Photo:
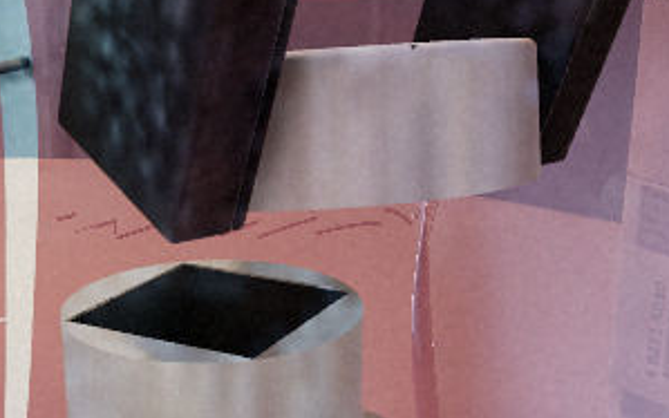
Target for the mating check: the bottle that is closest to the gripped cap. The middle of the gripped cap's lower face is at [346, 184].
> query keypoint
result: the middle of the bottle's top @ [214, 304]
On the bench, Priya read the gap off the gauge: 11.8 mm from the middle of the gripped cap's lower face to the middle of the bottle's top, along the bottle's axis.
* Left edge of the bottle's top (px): [60, 305]
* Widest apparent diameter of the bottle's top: 303 px
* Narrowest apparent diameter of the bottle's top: 103 px
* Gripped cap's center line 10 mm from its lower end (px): [339, 84]
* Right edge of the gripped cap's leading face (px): [535, 170]
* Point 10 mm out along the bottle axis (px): [211, 208]
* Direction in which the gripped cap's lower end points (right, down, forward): [0.07, 0.98, 0.18]
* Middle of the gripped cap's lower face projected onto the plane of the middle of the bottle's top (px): [344, 294]
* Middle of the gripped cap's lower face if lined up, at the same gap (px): [211, 191]
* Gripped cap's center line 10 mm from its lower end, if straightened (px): [348, 84]
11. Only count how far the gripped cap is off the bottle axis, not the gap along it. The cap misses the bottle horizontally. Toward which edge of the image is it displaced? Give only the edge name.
right
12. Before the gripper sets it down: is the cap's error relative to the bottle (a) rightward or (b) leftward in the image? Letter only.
a
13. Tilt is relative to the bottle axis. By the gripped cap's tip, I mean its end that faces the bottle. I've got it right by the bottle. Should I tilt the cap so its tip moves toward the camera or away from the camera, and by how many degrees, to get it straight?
Tip away from the camera, 8.0°
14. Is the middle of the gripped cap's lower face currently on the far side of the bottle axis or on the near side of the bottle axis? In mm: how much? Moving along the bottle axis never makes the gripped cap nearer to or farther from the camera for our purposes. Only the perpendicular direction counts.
2.9 mm to the far side
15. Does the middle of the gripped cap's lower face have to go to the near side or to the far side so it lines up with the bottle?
Near side
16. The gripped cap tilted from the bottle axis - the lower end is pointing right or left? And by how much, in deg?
4.2° right
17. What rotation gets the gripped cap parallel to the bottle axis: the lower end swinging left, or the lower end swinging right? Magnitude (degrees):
4.2° left
